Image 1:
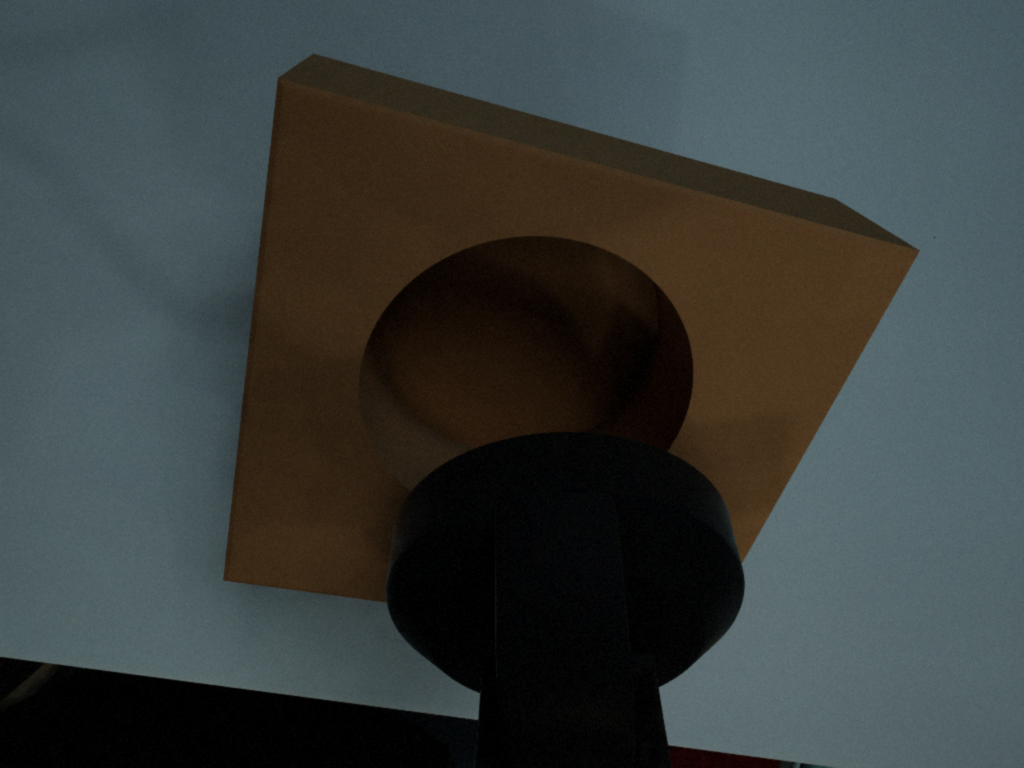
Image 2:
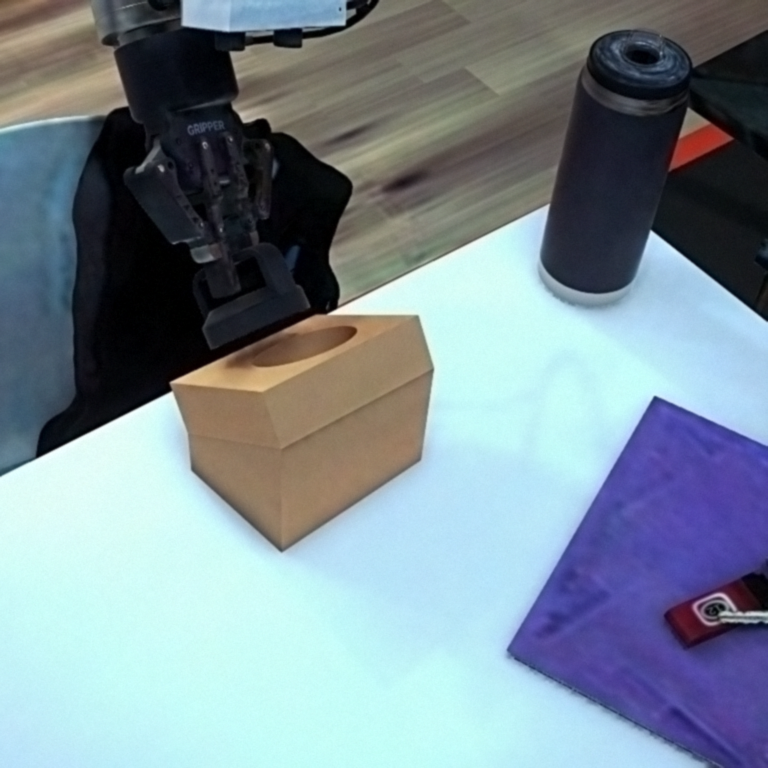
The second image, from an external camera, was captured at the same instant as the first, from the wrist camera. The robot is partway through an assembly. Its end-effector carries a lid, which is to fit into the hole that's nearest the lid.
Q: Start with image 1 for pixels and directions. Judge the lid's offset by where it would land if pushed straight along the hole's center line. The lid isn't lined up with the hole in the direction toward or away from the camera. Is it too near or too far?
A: Too far
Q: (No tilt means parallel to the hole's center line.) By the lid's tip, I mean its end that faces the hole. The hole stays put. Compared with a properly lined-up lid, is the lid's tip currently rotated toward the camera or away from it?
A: The tip is rotated 11° toward the camera.
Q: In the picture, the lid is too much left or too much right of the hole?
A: Too much right
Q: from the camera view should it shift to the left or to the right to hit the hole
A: to the left
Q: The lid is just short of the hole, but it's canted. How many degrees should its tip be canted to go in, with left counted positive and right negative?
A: +6°
